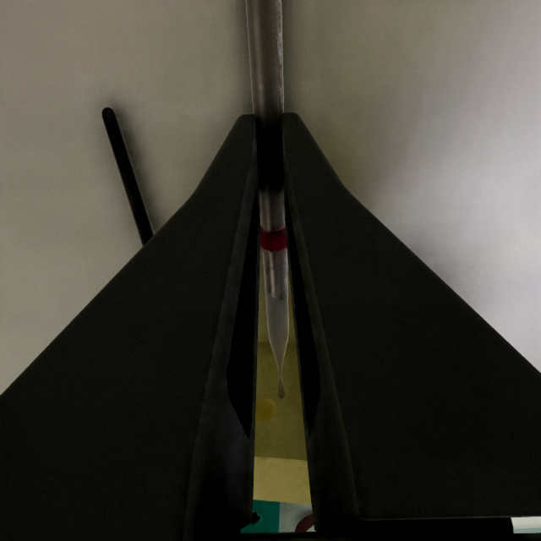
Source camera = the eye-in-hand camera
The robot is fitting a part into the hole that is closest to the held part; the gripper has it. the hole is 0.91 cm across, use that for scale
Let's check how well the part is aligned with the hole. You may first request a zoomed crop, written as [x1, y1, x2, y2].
[220, 350, 330, 460]
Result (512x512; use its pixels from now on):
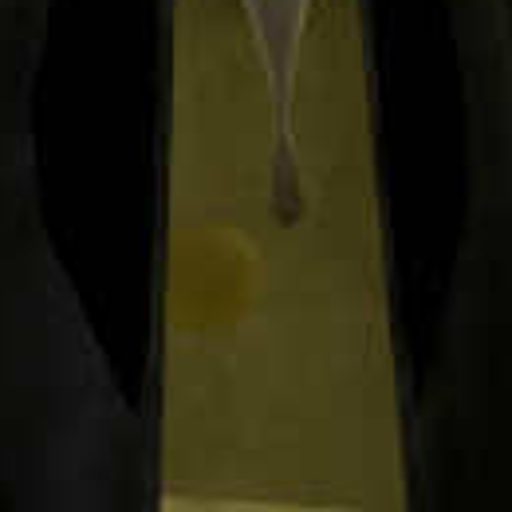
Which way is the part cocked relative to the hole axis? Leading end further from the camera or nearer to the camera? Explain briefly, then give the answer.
If it were straight, the part would be seen about 27° from end-on
It's seen about 34° from end-on
Its rear end leans 34 - 27 = 7° further from the camera, so its leading end points nearer to the camera
Final answer: Nearer
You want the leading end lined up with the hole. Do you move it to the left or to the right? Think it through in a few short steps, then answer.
Leading end at [287, 225], hole at [204, 275]
Gap along the axis ≈ 2.1 mm
Pushed straight in, it lands at [287, 238]
Its miss has a component of 85.1 px to the right
Scale that way ≈ 13.13 px/mm
Offset = 85.1 / 13.13 = 6.5 mm
Final answer: Left
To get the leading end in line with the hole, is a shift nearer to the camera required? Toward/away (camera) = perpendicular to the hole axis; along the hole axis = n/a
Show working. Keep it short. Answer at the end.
Leading end at [287, 225], hole at [204, 275]
Gap along the axis ≈ 2.1 mm
Pushed straight in, it lands at [287, 238]
Its miss has a component of 31.5 px further from the camera
Scale that way ≈ 12.28 px/mm
Offset = 31.5 / 12.28 = 2.6 mm
Final answer: Yes
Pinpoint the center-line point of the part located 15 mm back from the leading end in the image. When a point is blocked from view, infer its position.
[281, 102]
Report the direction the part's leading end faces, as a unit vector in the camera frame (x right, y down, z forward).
[0.04, 0.77, 0.64]
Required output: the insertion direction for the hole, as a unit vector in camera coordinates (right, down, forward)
[0.03, 0.69, 0.73]
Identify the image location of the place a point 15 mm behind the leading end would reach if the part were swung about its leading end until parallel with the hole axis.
[284, 124]
